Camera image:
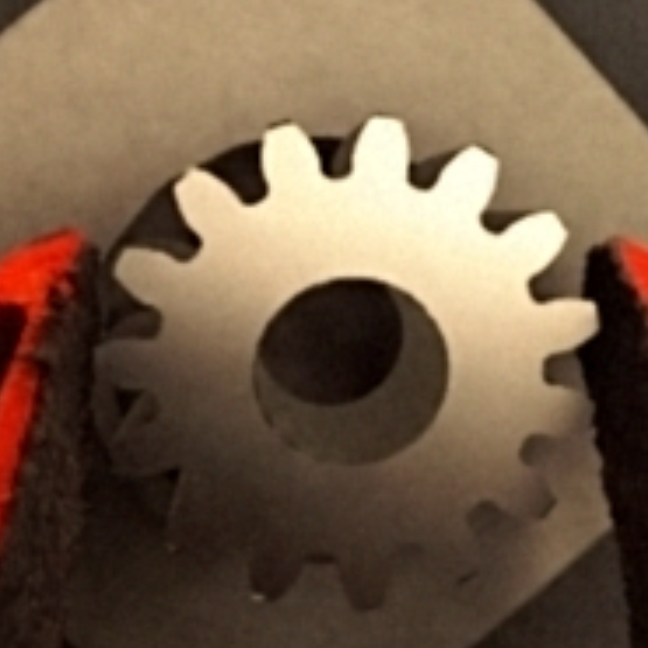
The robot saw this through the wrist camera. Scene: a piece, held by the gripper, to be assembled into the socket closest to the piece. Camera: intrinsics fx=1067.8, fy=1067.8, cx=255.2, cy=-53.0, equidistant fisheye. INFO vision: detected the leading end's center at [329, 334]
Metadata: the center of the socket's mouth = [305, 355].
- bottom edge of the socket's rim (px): [304, 565]
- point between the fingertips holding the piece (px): [338, 306]
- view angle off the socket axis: 7°
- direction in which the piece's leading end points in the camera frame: [0.00, 0.24, 0.97]
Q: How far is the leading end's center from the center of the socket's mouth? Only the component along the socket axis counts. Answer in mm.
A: Hard to tell from nearly end-on: probably 0 to 8 mm. A side view would help.
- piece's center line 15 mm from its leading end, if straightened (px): [337, 349]
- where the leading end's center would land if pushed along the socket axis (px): [328, 332]
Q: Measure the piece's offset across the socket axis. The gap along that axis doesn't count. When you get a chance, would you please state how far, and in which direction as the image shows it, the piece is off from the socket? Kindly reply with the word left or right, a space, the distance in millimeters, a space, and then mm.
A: right 2 mm
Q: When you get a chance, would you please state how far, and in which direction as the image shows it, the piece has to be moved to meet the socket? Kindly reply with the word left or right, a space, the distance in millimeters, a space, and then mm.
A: left 2 mm
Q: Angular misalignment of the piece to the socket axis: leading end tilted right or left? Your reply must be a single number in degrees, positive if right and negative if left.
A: -1
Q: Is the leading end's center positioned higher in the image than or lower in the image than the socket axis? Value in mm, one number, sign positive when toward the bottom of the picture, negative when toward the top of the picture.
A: -2
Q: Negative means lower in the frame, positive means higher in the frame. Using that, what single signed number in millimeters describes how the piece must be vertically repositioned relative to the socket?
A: -2 mm
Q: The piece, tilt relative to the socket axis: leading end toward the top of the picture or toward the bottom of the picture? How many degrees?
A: 2° up
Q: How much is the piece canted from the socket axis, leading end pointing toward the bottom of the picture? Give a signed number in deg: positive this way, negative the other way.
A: -2
